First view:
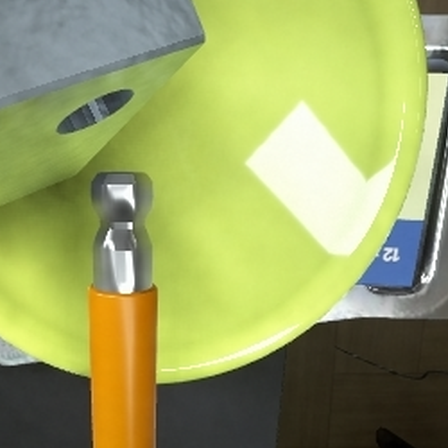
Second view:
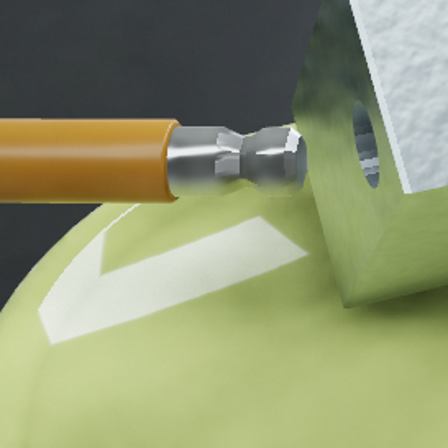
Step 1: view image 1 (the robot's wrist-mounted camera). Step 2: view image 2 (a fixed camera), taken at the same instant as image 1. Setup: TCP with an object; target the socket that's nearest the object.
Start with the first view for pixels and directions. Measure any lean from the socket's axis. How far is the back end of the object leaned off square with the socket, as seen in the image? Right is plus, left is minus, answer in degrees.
-25°

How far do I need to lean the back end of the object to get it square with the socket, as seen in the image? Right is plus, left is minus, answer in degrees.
25°

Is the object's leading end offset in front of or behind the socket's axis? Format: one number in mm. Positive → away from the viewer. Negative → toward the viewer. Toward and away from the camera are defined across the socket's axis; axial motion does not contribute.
+0.5

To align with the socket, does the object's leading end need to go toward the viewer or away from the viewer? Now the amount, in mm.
toward, 0.5 mm

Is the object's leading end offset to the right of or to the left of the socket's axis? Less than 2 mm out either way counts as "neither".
neither

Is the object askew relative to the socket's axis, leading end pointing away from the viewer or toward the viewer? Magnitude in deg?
toward, 7°

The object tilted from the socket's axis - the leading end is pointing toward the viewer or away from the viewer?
toward
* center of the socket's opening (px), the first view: (94, 112)
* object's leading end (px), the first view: (121, 171)
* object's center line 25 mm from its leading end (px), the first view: (123, 396)
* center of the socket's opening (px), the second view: (365, 144)
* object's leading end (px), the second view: (302, 162)
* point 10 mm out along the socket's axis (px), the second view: (258, 166)
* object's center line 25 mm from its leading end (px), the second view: (33, 160)
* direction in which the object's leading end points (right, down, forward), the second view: [1.00, 0.00, -0.09]
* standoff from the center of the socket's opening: 5.9 mm
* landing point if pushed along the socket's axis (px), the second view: (365, 148)
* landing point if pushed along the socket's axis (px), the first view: (95, 113)
